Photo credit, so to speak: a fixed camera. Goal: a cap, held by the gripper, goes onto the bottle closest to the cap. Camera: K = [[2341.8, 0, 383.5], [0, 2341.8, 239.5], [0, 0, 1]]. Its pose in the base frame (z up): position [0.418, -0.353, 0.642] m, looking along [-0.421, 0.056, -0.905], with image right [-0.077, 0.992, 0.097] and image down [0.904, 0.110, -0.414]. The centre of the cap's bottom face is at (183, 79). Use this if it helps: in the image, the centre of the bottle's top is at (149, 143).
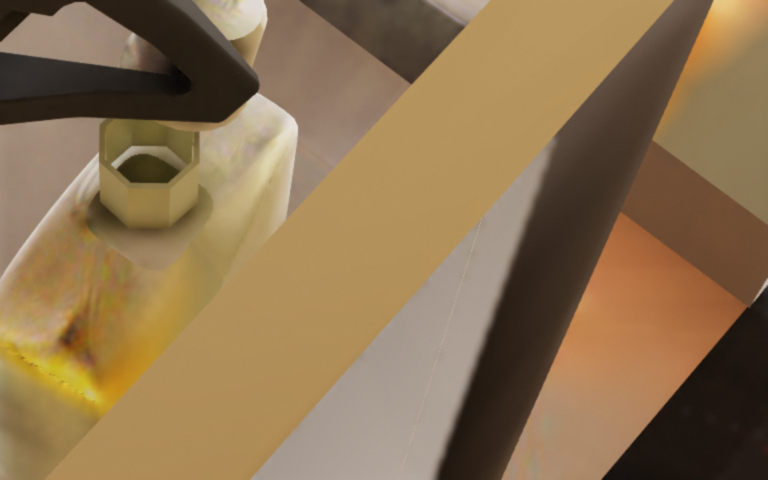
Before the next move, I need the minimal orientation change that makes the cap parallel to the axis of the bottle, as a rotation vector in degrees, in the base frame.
[10, 14, 0]

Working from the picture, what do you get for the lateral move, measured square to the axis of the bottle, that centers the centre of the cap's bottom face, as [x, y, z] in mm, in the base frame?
[8.6, -6.5, 0.0]

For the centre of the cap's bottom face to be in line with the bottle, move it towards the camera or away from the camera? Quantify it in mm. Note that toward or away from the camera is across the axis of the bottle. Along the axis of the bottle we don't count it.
8.0 mm towards

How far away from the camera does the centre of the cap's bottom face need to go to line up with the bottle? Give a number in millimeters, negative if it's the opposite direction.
-8.0

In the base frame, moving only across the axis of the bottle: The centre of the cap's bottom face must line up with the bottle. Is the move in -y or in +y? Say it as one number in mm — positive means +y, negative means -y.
-6.5

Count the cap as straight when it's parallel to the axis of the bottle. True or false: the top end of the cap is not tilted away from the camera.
False

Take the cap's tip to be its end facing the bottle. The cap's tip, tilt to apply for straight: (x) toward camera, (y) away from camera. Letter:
y

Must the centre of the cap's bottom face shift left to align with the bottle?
Yes

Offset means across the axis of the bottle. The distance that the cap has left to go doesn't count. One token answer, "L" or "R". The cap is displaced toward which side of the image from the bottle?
R
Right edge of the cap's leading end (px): (249, 90)
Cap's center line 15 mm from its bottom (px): (199, 35)
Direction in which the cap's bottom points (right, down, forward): [-0.29, 0.59, 0.75]
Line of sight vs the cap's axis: 42.8 degrees
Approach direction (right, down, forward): [-0.10, 0.41, 0.91]
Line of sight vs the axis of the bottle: 26.8 degrees
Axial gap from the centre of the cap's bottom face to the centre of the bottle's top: 16.5 mm
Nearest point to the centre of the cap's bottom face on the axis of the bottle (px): (150, 110)
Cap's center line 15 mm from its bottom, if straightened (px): (185, 46)
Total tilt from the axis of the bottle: 17.2 degrees
